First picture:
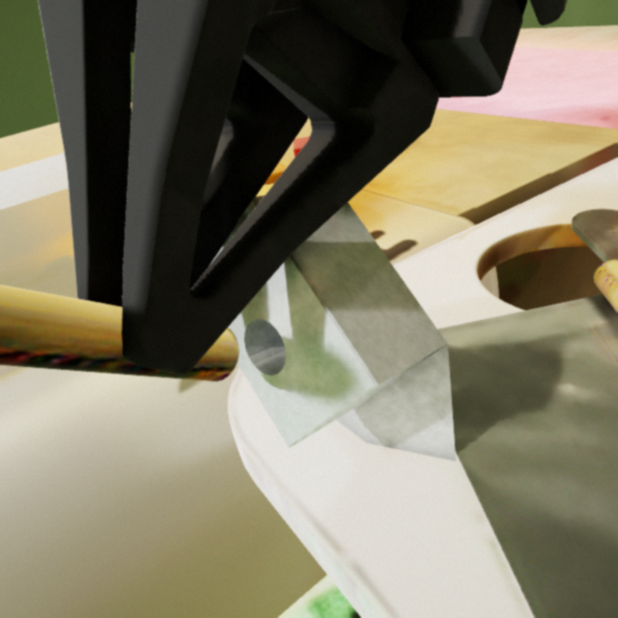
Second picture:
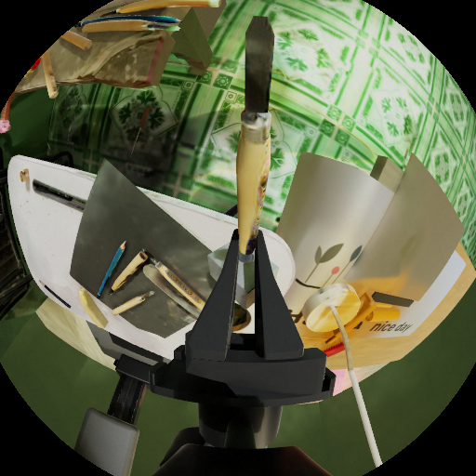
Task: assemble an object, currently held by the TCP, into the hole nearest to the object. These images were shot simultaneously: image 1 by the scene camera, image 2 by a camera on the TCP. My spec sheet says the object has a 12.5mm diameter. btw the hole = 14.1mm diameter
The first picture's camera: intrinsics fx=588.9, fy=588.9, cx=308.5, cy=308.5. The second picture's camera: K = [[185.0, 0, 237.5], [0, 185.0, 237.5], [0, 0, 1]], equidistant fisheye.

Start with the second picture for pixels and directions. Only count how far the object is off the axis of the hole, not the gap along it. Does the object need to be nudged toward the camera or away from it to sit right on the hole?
Away from it
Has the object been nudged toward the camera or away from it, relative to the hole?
Toward it
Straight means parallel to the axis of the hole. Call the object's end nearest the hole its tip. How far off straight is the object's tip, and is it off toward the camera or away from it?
24°, away from the camera
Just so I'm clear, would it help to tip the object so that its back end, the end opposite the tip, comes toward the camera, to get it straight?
No
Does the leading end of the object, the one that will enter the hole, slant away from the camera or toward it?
away
